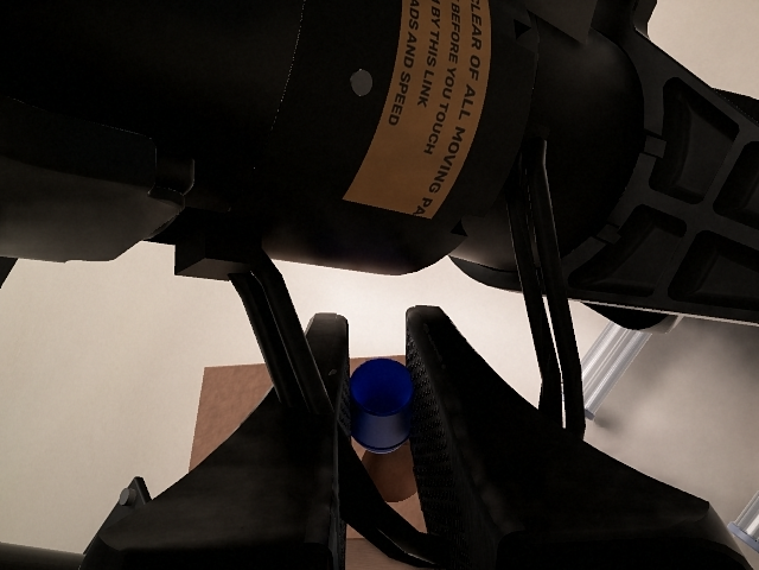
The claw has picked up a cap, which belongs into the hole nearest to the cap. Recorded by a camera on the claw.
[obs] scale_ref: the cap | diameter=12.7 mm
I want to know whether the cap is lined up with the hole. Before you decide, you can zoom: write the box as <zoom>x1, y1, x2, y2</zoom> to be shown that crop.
<zoom>240, 280, 530, 570</zoom>
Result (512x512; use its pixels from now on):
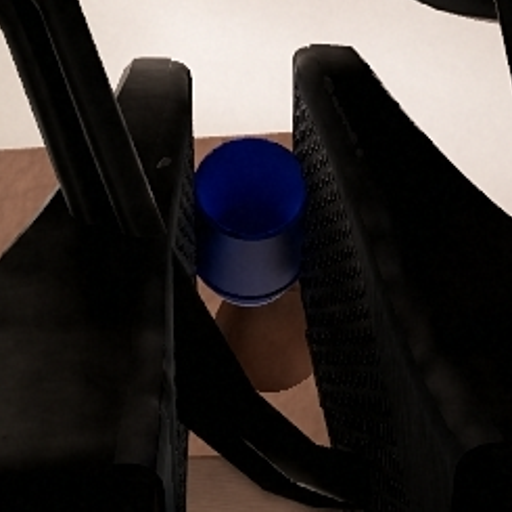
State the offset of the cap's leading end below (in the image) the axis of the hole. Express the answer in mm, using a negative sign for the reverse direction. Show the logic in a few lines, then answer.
Leading end at (248, 264), hole at (271, 330)
Gap along the axis ≈ 48.8 mm
Pushed straight in, it lands at (313, 369)
Its miss has a component of 40.8 px down in the image
Scale that way ≈ 7.01 px/mm
Offset = 40.8 / 7.01 = 5.8 mm
Final answer: 5.8
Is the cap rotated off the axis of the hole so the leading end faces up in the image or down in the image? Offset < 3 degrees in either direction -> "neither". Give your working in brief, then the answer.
Leading end at (248, 264)
10 mm back along its center line: (250, 218)
If it were straight, that would be at (230, 233)
The difference has a component of 15.3 px up in the image
At about 9.46 px/mm, that's 15.3 / 9.46 = 1.6 mm
Its tail end leans asin(1.6 / 10) = 9° that way, so its leading end points down in the image
Final answer: Down
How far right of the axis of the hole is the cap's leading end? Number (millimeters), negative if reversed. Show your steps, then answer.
Leading end at (248, 264), hole at (271, 330)
Gap along the axis ≈ 48.8 mm
Pushed straight in, it lands at (313, 369)
Its miss has a component of 42.3 px right
Scale that way ≈ 6.84 px/mm
Offset = 42.3 / 6.84 = 6.2 mm
Final answer: 6.2
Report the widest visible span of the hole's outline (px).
122 px
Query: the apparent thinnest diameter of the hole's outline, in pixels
116 px
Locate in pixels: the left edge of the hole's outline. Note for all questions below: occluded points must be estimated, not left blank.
(212, 333)
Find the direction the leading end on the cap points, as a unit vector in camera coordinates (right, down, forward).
[-0.01, 0.63, 0.78]
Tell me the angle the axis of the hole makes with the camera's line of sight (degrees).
18 degrees
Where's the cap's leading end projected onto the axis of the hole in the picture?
(194, 216)
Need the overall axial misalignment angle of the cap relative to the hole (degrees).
15 degrees
